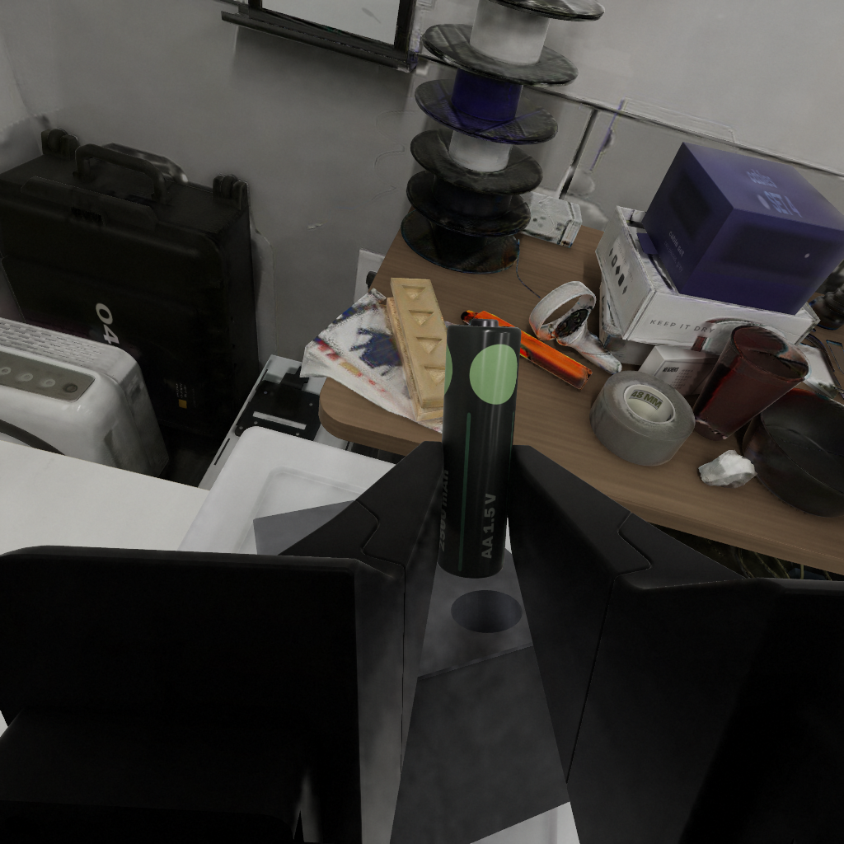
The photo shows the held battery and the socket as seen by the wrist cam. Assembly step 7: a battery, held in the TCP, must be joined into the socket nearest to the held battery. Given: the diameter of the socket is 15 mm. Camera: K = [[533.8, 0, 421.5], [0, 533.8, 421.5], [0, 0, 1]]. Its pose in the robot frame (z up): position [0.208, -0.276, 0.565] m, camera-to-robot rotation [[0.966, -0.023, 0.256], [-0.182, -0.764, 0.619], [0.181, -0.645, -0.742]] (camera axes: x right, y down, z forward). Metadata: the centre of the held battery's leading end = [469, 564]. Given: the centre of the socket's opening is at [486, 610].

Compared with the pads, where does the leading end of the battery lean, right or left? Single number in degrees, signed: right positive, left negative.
0

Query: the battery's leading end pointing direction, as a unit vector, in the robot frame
[-0.01, -0.61, -0.79]

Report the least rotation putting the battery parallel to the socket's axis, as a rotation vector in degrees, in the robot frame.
[2, -5, 4]

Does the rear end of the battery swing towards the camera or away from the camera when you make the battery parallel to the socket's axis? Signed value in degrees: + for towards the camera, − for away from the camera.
4

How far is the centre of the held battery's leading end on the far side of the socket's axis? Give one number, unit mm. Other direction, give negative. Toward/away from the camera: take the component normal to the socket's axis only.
1.8

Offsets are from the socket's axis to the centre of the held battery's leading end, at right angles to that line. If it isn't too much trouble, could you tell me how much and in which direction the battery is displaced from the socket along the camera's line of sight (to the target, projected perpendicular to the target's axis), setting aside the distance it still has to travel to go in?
1.8 mm away from the camera

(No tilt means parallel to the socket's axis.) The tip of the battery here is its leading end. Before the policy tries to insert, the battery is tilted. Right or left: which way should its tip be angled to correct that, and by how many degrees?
Right, 5 degrees

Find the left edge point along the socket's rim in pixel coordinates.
[450, 610]

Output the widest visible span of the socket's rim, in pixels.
71

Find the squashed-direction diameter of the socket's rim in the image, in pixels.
42

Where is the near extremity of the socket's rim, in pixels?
[487, 632]

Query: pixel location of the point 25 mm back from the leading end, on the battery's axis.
[476, 449]

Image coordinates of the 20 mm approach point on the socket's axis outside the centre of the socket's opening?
[483, 523]

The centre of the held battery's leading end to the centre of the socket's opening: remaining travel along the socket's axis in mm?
9.8 mm

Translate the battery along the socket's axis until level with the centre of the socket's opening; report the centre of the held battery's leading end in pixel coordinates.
[470, 605]

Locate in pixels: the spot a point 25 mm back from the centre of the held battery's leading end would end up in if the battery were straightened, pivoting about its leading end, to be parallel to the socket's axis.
[465, 451]
